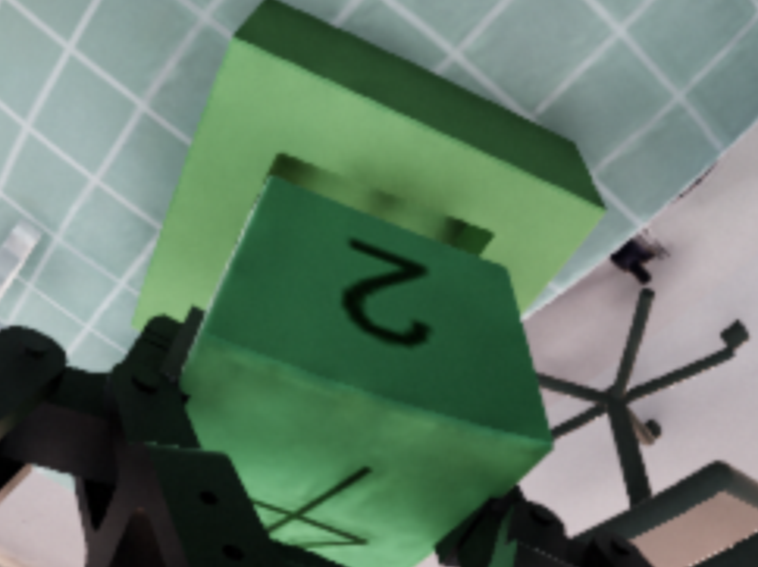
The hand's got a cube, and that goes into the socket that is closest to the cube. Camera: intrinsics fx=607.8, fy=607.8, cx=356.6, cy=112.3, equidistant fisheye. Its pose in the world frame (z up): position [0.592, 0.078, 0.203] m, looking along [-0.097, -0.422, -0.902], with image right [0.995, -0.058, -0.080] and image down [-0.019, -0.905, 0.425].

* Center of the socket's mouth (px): (339, 277)

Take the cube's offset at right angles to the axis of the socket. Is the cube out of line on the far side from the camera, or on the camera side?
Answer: On the camera side, 13.5 mm.

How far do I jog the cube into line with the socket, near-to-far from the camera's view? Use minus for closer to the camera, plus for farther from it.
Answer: +13.5 mm
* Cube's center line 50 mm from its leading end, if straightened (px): (311, 468)

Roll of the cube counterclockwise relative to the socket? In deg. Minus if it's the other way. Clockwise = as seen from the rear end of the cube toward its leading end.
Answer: -0.9

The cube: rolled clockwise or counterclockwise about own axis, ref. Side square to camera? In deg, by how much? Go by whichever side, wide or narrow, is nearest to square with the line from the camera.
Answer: Clockwise, 19.0°

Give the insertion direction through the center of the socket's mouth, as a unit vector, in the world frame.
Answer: [0.00, 0.00, -1.00]
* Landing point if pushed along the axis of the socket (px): (346, 247)

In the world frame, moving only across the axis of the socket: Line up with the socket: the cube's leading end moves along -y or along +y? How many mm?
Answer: -y, 13.2 mm
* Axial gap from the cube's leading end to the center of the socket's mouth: 33.0 mm
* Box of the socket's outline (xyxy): [206, 141, 495, 377]

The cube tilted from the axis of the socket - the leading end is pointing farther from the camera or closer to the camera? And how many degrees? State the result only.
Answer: Farther, 6.2°

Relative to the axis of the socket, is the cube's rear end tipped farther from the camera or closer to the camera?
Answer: Closer

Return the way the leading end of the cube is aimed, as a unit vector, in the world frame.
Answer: [-0.03, -0.10, -0.99]
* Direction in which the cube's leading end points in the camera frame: [0.06, -0.33, 0.94]

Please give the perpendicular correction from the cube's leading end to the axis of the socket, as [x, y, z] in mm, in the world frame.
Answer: [-3.0, -13.2, 0.0]
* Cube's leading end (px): (334, 318)
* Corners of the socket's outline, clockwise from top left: (282, 141), (495, 234), (383, 377), (206, 309)
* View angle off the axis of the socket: 41.2°
